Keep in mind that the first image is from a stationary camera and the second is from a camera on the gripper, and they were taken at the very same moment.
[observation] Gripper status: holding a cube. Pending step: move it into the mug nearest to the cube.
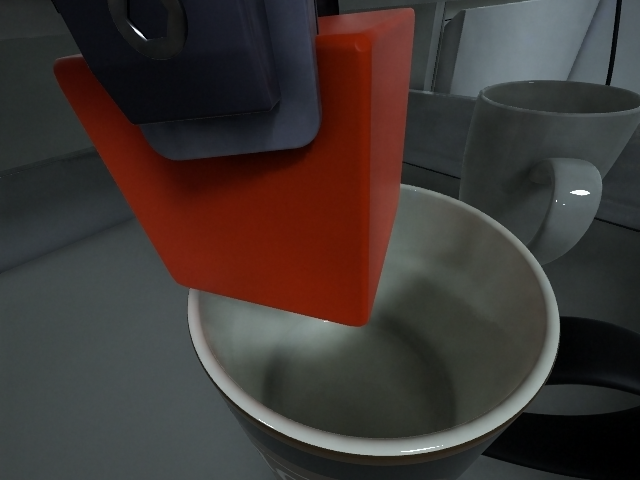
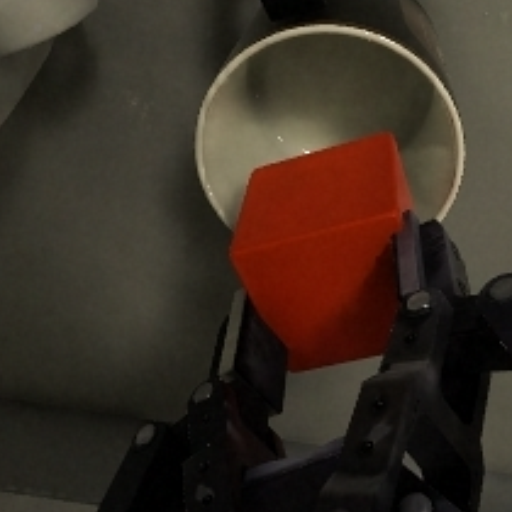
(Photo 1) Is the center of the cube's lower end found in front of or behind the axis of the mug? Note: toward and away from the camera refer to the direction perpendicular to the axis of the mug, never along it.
Behind

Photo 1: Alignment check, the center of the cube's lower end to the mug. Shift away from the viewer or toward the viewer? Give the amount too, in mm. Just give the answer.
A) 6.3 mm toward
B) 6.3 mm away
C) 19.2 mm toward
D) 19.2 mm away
A

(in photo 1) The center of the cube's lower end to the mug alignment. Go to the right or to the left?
Right

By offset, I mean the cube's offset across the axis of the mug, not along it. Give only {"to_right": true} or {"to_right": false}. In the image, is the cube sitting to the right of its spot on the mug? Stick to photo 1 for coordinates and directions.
{"to_right": false}

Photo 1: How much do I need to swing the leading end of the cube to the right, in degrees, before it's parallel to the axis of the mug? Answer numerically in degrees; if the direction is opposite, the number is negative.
-2

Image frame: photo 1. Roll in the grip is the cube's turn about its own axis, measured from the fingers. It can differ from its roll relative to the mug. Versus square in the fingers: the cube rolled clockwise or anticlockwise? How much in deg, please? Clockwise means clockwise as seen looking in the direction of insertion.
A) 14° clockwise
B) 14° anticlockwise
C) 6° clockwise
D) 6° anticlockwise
A

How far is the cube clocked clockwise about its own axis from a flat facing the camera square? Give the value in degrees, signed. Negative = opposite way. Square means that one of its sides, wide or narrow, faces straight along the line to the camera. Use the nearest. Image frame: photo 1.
29

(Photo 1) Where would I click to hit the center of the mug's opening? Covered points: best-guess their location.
(359, 256)

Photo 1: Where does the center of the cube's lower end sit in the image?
(299, 240)

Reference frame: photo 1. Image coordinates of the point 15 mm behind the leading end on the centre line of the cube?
(291, 195)

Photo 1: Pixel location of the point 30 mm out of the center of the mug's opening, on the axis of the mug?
(363, 150)

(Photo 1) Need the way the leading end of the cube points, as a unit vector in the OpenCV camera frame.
[0.10, 0.77, 0.63]

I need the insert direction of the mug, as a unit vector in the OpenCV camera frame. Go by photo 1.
[0.06, 0.78, 0.63]

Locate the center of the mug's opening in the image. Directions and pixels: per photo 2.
(327, 164)

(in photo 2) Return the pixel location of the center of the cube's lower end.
(342, 211)

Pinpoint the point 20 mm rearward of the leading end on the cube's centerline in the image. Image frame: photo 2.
(340, 244)

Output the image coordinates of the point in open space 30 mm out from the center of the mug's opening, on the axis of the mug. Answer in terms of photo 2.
(321, 209)

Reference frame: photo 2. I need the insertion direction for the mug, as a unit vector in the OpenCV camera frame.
[0.07, -0.59, 0.80]

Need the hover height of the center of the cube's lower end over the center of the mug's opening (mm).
1.7 mm

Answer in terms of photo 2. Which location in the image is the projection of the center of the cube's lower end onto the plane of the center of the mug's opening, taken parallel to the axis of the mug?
(342, 208)

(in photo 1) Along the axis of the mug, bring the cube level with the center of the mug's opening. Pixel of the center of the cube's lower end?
(299, 245)

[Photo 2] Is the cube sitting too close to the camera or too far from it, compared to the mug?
Too far

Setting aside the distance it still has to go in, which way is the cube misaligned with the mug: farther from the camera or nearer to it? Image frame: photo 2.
Farther
